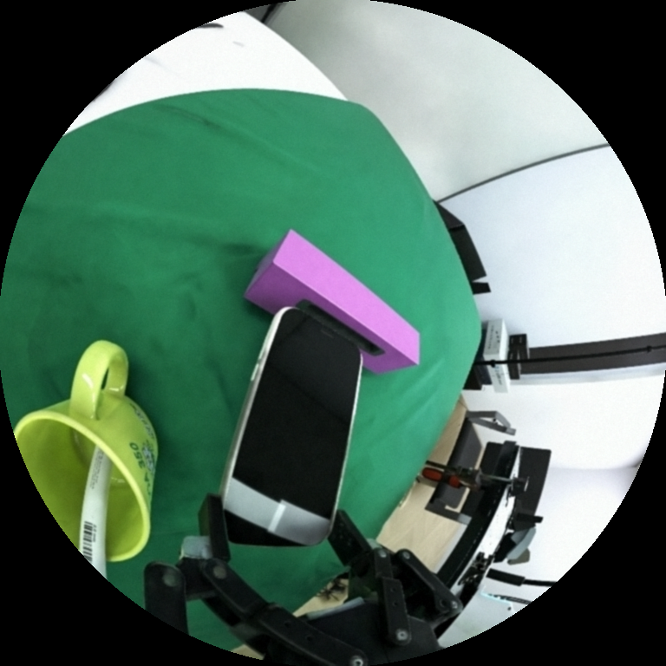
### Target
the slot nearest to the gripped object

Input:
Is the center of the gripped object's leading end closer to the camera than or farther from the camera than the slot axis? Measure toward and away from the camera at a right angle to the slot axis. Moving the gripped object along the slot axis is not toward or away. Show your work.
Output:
Leading end at [324, 327], slot at [344, 331]
Gap along the axis ≈ 9.8 mm
Pushed straight in, it lands at [327, 316]
Its miss has a component of 10.7 px closer to the camera
Scale that way ≈ 0.7 px/mm
Offset = 10.7 / 0.7 = 15.3 mm
Answer: Closer

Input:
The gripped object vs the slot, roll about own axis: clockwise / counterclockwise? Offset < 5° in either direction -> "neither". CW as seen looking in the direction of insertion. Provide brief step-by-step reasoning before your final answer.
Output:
Across its leading end, its midline runs from [290, 307] to [353, 345]
Matched to the slot, that would run from [291, 307] to [352, 345]
So it's rolled about 1° counterclockwise
Answer: neither
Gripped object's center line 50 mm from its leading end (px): [307, 394]
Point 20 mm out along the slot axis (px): [340, 353]
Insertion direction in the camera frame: [0.19, -0.84, 0.51]
